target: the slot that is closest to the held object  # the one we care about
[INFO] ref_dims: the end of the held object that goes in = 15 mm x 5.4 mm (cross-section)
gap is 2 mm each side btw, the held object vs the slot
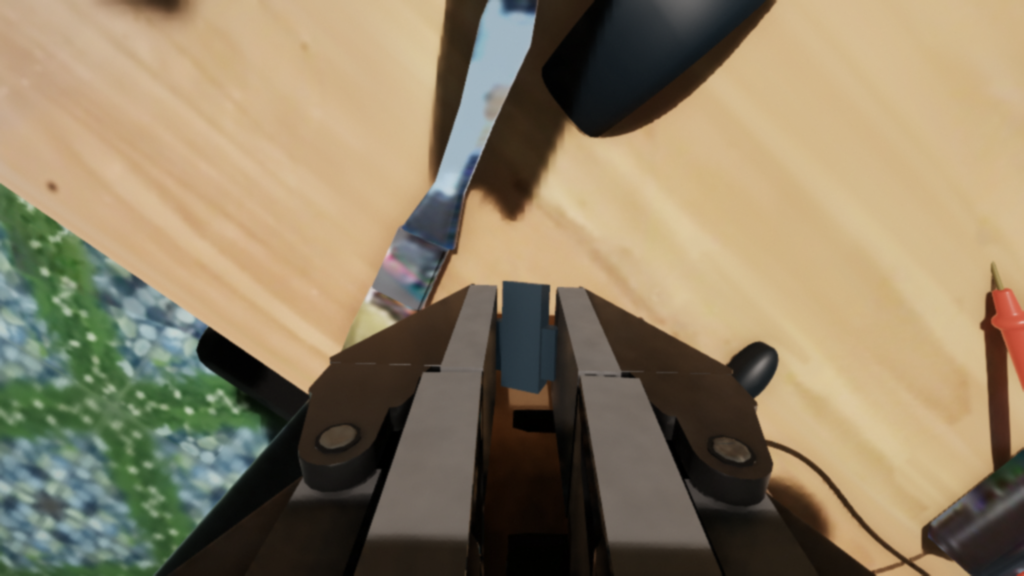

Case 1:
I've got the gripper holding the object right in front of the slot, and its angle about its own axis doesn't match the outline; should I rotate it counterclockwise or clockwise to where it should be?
Rotate it 24° counterclockwise.
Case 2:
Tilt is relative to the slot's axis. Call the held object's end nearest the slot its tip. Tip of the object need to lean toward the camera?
No
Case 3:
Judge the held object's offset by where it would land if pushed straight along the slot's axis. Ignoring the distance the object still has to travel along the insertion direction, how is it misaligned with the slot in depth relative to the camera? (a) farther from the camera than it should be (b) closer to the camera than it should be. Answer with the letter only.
b
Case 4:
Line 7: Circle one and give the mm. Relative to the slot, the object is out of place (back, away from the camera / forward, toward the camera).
Forward, toward the camera, 6.7 mm
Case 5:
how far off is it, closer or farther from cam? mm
closer, 6.7 mm
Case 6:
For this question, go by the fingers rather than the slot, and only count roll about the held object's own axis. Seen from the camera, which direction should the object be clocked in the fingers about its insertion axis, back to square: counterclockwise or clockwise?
counterclockwise
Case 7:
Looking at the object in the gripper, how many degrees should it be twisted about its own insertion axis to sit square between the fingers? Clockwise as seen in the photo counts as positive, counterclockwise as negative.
-24°
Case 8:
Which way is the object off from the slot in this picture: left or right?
left
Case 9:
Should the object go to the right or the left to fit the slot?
It should go to the right.
